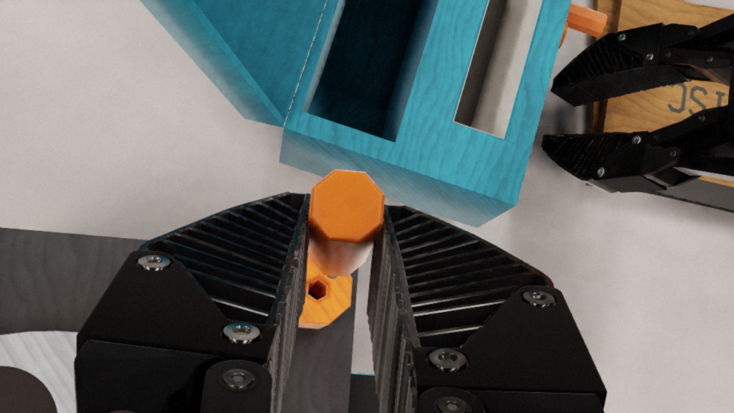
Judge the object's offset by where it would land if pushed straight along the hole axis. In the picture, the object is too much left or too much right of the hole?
Too much right

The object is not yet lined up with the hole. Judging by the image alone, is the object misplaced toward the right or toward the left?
Toward the right

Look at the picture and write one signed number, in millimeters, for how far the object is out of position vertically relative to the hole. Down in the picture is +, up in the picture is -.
-3.2 mm

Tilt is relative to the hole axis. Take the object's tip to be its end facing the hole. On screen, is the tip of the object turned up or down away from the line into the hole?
down

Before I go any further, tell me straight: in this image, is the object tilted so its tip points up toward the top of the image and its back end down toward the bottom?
No

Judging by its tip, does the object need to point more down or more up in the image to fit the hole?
up

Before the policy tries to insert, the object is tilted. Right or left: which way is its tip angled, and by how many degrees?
Right, 4 degrees

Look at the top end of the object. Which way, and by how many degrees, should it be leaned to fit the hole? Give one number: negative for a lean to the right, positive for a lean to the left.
-4°

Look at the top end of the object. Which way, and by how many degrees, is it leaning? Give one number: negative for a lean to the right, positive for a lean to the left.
+4°
